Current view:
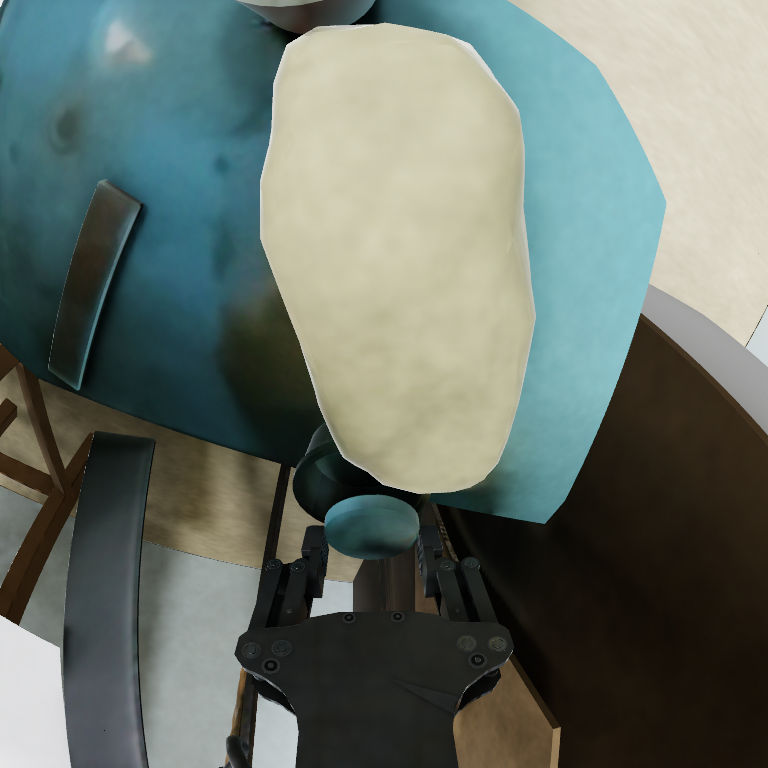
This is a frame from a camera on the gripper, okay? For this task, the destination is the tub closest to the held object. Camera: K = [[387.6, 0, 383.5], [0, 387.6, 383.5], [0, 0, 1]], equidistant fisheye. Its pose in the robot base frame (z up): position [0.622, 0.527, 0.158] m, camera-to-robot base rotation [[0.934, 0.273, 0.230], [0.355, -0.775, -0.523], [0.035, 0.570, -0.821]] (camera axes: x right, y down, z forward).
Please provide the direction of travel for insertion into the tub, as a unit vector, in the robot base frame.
[0.00, 0.00, -1.00]
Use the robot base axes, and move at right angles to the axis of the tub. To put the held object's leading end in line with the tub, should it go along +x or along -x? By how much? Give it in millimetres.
-x, 3 mm
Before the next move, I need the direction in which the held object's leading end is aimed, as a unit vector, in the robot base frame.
[0.00, 0.02, -1.00]
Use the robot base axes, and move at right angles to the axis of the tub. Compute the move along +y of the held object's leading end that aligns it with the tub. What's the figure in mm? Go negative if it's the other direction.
-6
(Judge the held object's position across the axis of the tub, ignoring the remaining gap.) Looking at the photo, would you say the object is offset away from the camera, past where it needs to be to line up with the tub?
No
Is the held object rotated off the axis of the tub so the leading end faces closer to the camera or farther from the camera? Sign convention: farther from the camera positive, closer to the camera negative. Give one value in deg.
-1
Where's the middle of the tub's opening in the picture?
(361, 492)
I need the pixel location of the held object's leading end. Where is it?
(371, 519)
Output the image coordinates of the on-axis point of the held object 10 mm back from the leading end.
(372, 537)
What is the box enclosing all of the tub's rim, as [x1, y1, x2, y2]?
[300, 448, 423, 527]
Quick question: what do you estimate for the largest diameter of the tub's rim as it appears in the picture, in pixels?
123 px
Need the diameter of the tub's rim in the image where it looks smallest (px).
78 px
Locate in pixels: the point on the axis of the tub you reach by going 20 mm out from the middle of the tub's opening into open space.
(361, 524)
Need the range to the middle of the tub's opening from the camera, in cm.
20.2 cm
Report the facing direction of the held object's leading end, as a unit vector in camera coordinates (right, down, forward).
[-0.03, -0.58, 0.81]
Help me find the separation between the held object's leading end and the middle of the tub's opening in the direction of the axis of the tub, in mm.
20 mm
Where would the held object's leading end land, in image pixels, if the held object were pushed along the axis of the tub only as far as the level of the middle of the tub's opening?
(371, 487)
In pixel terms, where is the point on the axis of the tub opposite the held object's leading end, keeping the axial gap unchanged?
(361, 524)
